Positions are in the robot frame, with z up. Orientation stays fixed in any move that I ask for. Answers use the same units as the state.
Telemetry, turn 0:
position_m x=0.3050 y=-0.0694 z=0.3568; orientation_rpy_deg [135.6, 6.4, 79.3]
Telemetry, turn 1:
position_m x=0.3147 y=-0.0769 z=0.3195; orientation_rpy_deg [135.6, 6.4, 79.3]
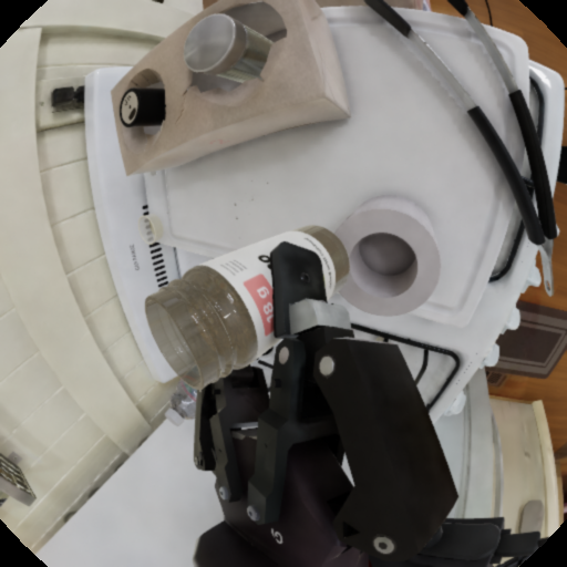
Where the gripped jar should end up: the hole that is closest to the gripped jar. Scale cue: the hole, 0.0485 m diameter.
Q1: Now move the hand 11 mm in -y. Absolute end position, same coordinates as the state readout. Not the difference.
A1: x=0.3147 y=-0.0879 z=0.3195
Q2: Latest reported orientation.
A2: [135.6, 6.4, 79.3]
